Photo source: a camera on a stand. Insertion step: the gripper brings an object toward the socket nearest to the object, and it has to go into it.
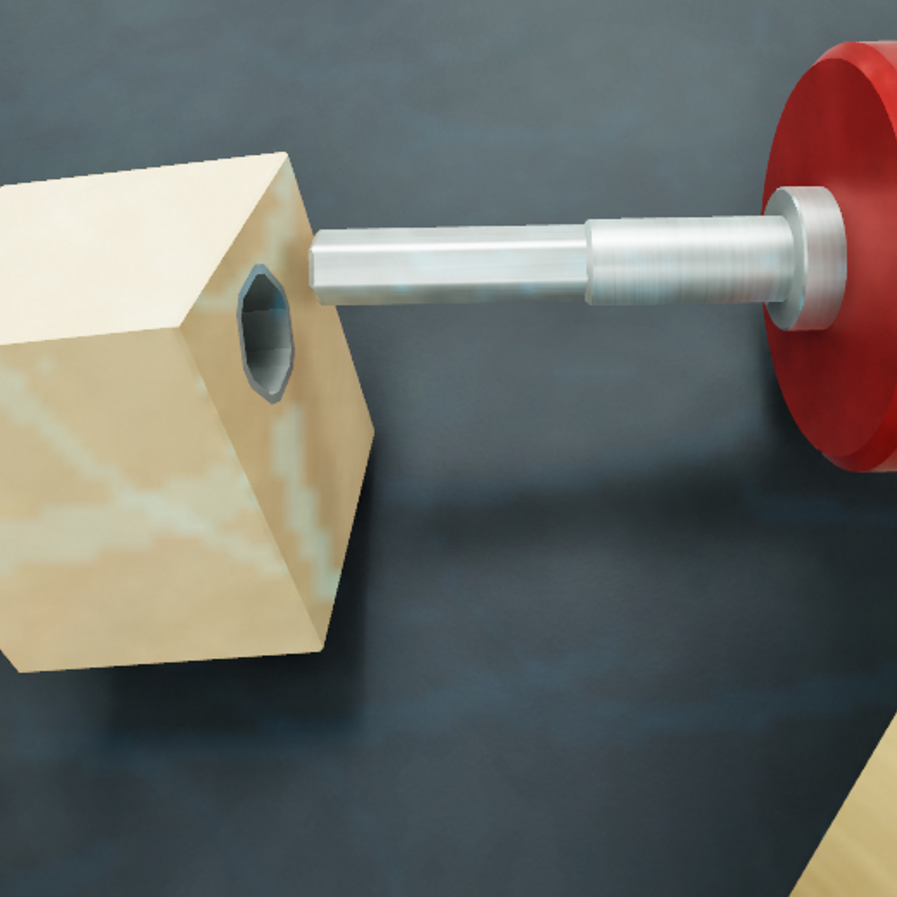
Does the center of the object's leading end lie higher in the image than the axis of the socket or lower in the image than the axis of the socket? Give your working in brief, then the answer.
Leading end at (316, 267), socket at (268, 333)
Gap along the axis ≈ 5.0 mm
Pushed straight in, it lands at (282, 271)
Its miss has a component of 60.4 px toward the top of the picture
Scale that way ≈ 7.37 px/mm
Offset = 60.4 / 7.37 = 8.2 mm
Answer: Higher
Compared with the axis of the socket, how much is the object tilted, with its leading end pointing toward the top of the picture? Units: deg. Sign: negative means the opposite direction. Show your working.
Leading end at (316, 267)
50 mm back along its center line: (674, 260)
If it were straight, that would be at (676, 228)
The difference has a component of 31.4 px toward the bottom of the picture
At about 7.29 px/mm, that's 31.4 / 7.29 = 4.3 mm
Its tail end leans asin(4.3 / 50) = 5° that way, so its leading end points toward the top of the picture
Answer: 5
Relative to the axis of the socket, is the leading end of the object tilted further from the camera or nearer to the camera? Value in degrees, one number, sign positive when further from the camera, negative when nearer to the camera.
-4
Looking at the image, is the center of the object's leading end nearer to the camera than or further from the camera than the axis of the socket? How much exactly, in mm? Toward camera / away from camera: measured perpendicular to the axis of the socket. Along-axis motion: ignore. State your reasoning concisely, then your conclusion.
Leading end at (316, 267), socket at (268, 333)
Gap along the axis ≈ 5.0 mm
Pushed straight in, it lands at (282, 271)
Its miss has a component of 20.4 px further from the camera
Scale that way ≈ 2.89 px/mm
Offset = 20.4 / 2.89 = 7.1 mm
Answer: Further, 7.1 mm
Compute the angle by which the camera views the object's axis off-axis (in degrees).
75 degrees
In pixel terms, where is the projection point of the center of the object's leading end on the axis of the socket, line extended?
(304, 329)
